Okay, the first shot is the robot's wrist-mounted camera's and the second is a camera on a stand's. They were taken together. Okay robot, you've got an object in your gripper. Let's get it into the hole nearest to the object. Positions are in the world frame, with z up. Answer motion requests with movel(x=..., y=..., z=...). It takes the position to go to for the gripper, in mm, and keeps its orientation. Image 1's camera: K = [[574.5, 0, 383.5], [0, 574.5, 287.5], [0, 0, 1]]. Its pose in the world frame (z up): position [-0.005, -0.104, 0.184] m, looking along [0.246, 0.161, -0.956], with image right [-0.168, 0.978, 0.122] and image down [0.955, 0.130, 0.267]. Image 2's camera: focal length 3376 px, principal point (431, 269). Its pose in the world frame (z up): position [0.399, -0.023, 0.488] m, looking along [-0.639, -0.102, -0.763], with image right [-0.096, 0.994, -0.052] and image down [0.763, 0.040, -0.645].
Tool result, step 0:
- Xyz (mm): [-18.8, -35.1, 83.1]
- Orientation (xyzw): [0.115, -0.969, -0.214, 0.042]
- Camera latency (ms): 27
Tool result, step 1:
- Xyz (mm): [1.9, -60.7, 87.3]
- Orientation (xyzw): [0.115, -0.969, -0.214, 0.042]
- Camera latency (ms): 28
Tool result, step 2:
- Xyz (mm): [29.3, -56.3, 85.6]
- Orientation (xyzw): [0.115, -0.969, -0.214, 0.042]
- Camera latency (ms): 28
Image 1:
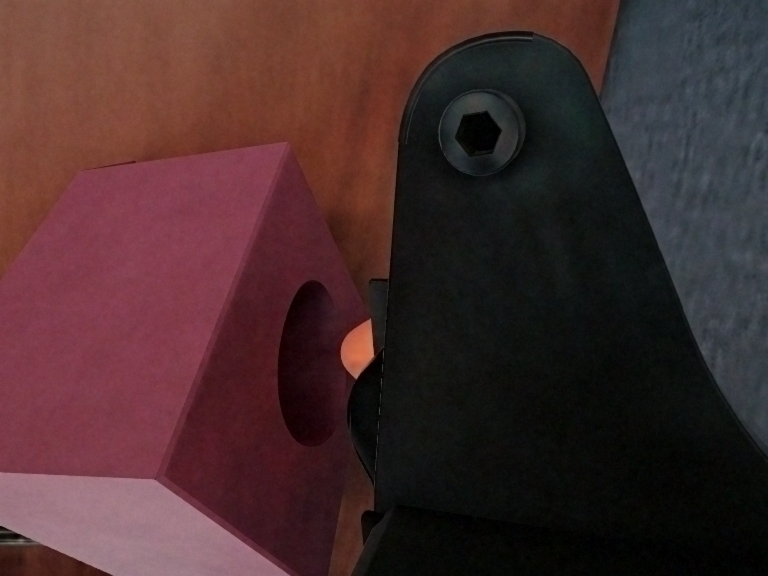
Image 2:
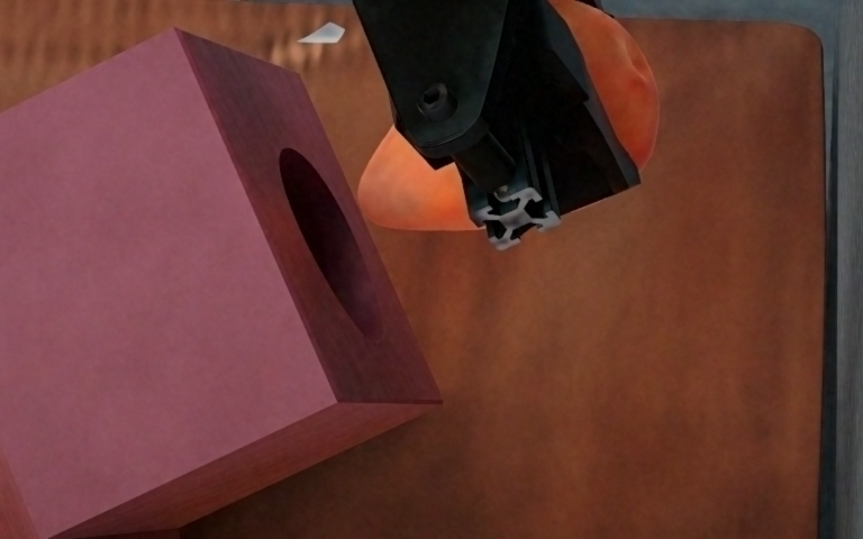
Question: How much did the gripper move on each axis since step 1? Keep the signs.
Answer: [27.4, 4.4, -1.7]
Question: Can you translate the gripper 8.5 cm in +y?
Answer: movel(x=29.3, y=28.7, z=85.6)
